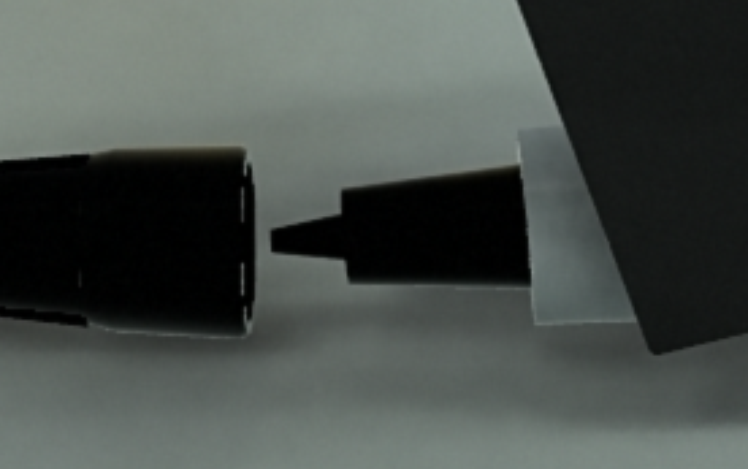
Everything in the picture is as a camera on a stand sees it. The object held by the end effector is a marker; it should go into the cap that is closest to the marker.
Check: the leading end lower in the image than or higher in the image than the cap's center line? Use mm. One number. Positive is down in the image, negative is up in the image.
0
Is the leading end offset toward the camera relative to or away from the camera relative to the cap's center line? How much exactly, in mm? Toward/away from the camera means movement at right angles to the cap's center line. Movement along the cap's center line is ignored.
Can't tell exactly from this view: somewhere between 4 mm toward and 8 mm away. A closer look or another angle would help.
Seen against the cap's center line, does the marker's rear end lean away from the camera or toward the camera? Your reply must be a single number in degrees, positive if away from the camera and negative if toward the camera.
-2
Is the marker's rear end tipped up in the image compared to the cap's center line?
Yes
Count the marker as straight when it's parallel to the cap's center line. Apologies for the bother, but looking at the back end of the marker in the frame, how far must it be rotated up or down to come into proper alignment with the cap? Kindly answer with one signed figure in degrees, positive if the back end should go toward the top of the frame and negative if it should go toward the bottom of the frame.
-5°
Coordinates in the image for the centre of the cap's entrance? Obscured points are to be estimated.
[249, 241]
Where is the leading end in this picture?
[271, 241]
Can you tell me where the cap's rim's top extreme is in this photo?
[249, 160]
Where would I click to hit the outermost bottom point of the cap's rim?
[249, 323]
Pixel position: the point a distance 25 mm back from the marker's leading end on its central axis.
[592, 221]
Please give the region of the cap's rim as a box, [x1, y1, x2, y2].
[242, 160, 255, 322]
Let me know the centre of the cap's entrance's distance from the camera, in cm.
16.2 cm
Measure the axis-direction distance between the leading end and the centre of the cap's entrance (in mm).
2 mm
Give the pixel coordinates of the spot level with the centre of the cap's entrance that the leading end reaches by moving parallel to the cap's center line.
[248, 241]
